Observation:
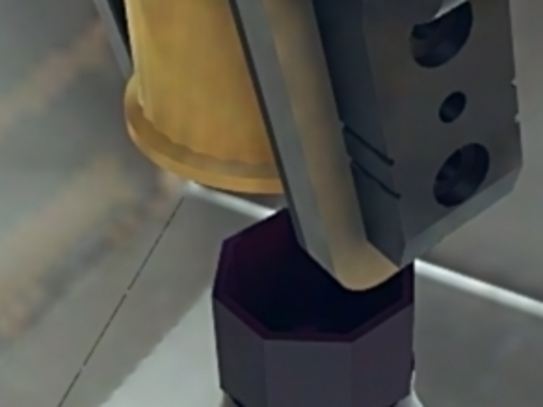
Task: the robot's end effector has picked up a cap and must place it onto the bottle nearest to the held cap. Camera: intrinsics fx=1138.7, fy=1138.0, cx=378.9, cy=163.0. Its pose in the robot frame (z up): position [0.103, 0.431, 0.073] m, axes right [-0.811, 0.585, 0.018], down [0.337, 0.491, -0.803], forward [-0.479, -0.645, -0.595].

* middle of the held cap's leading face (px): (281, 102)
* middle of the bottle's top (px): (315, 270)
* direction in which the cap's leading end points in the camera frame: [-0.01, 0.82, 0.57]
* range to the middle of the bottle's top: 14.1 cm
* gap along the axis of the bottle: 25.9 mm
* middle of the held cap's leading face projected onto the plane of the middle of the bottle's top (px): (288, 280)
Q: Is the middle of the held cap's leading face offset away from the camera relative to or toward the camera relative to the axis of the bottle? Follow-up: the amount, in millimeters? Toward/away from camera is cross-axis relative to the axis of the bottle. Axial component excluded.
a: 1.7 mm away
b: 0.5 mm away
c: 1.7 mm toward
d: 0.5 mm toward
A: c
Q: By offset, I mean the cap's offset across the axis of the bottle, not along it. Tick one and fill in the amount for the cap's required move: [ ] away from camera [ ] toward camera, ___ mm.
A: Away from camera, 1.7 mm
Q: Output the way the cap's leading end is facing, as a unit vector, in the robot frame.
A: [0.01, 0.02, -1.00]
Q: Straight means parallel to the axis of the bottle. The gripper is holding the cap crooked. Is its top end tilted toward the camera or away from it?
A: away
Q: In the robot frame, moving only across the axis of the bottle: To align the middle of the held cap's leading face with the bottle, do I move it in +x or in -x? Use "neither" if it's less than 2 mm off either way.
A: -x
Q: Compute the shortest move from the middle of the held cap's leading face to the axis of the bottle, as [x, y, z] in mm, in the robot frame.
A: [-3.7, 0.3, 0.0]
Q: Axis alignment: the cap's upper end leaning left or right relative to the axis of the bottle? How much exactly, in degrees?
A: 0 degrees
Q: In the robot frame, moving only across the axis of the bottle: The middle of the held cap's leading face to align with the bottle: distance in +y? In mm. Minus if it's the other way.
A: 0.3
